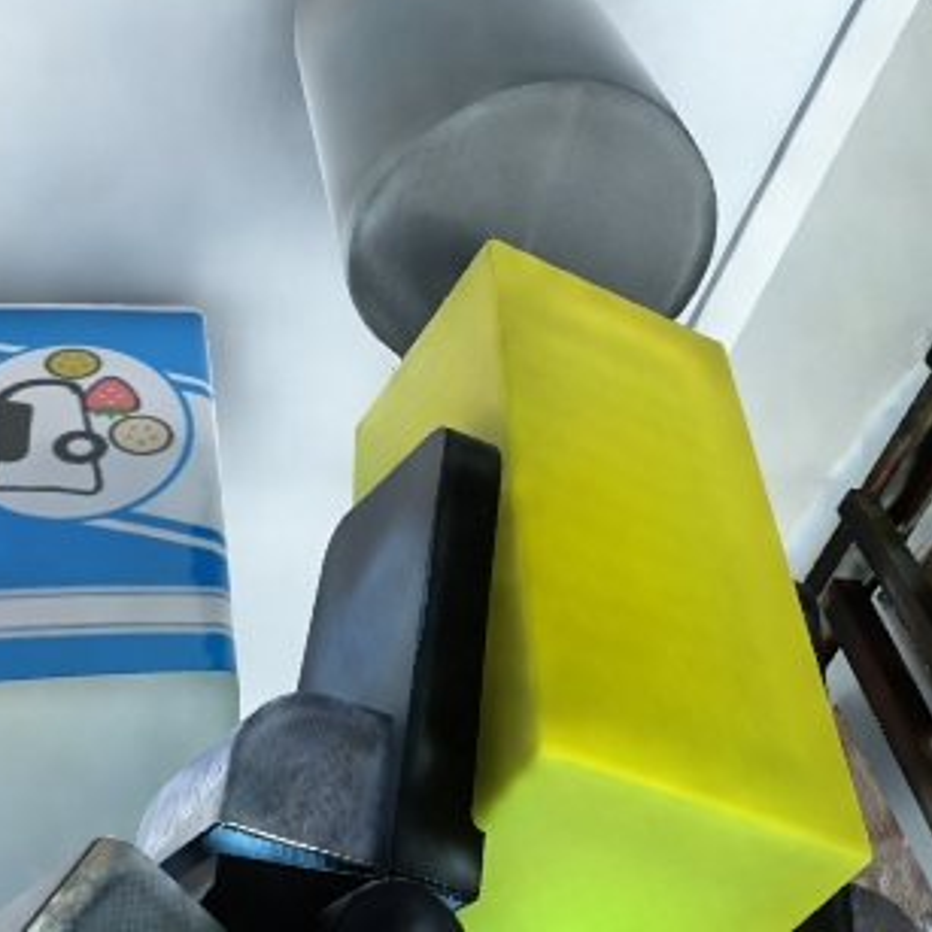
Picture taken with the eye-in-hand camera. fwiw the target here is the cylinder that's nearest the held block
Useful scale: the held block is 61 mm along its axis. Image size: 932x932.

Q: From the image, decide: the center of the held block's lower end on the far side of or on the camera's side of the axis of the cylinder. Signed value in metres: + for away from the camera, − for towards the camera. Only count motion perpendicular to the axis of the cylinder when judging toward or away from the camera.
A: 0.005
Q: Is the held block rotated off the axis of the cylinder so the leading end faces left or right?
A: right
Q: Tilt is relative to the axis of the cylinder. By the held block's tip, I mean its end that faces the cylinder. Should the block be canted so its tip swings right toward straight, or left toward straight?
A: Left
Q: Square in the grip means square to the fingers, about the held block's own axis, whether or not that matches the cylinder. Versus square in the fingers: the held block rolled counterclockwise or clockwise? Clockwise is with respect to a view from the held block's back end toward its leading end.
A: counterclockwise
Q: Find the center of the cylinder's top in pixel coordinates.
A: (537, 248)
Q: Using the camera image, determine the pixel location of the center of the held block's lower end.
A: (538, 385)
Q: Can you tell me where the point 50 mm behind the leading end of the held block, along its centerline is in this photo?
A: (588, 790)
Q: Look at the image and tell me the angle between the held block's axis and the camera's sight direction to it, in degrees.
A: 41°
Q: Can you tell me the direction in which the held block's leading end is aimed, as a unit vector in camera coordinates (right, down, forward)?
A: [-0.09, -0.55, 0.83]
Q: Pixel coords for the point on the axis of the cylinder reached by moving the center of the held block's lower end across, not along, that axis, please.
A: (573, 332)
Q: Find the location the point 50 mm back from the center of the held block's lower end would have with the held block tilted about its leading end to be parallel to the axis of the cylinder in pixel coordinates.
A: (682, 766)
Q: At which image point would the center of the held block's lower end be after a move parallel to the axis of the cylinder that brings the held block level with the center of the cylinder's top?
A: (505, 298)
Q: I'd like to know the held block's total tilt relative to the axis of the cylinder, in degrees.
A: 9°
